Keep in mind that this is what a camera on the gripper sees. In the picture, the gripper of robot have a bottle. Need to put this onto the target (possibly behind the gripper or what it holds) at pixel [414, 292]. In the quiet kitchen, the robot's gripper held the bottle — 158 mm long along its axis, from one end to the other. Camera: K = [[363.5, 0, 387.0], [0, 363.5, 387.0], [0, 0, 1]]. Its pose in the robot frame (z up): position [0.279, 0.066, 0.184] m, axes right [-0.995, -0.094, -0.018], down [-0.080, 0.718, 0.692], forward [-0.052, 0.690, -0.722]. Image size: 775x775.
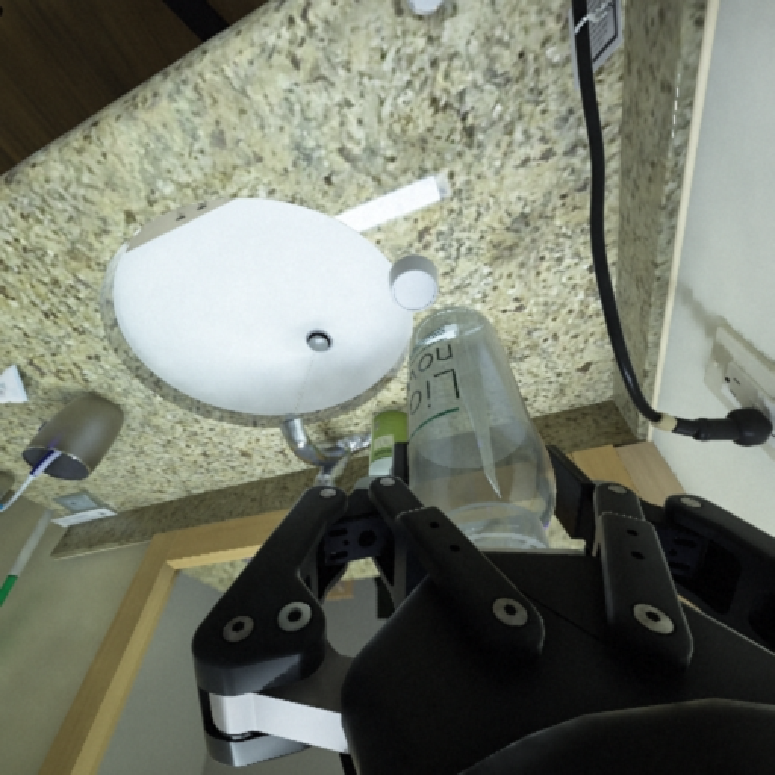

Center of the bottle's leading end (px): x=452, y=343
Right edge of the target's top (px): x=438, y=288
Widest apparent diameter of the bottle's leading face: 85 px
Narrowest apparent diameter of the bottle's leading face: 71 px
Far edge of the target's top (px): x=417, y=312
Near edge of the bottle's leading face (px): x=448, y=305
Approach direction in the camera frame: [0.02, -0.69, 0.72]
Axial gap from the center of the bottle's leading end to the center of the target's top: 37 mm
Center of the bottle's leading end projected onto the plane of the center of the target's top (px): x=446, y=312
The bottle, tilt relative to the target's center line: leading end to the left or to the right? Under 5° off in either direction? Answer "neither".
neither
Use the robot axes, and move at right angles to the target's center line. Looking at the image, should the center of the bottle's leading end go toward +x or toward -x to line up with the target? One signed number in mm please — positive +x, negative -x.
25
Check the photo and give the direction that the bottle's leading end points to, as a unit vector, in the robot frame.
[-0.03, 0.09, -1.00]
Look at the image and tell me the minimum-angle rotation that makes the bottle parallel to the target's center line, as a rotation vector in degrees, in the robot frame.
[-5, -2, 0]
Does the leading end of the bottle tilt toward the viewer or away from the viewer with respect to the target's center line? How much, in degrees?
Away, 6°
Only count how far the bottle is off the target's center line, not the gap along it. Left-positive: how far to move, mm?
20 mm
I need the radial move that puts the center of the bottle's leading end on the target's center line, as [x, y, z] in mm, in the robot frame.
[25.4, -13.9, 0.0]
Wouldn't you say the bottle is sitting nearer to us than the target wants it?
No
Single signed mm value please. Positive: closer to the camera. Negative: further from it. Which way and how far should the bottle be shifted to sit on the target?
21
